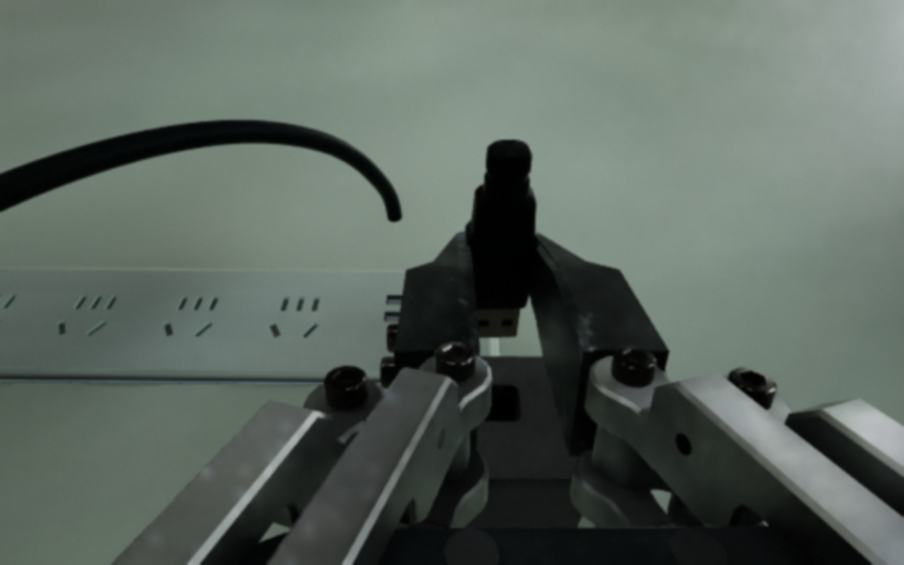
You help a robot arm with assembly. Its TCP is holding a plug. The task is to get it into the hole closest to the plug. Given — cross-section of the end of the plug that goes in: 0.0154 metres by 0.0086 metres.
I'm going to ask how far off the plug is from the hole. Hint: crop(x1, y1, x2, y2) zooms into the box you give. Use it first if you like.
crop(330, 120, 720, 510)
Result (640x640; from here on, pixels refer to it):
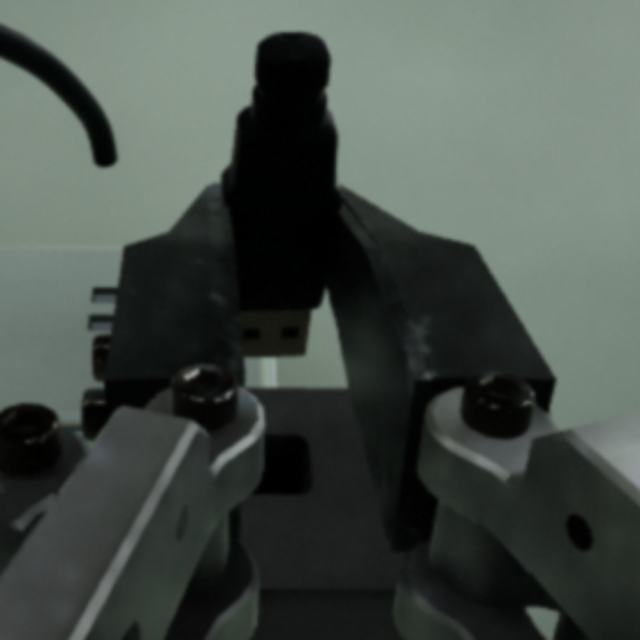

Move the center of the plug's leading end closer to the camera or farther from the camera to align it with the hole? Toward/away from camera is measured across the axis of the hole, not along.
closer

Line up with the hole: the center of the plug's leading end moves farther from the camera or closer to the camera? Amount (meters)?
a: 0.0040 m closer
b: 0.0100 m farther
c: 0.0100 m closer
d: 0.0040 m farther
c

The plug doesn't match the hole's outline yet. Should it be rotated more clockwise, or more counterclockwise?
It should be rotated more clockwise.

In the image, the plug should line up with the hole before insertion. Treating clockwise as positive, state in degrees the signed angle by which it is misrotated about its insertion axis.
-3°

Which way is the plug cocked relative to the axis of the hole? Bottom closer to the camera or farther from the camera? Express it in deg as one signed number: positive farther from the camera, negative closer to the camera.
0

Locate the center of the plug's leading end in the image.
x=266, y=346

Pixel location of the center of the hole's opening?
x=255, y=463

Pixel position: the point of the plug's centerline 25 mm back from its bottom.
x=277, y=230

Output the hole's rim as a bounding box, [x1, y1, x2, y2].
[199, 434, 314, 495]

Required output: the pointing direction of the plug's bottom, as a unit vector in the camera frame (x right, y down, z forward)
[-0.01, 0.71, 0.70]

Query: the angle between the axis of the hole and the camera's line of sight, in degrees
34

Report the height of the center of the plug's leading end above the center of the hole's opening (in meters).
0.0179

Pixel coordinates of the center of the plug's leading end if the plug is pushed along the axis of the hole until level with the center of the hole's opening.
x=260, y=414

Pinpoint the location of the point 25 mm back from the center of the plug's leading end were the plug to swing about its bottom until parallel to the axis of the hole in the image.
x=277, y=229

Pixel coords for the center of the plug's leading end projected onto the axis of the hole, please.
x=261, y=396
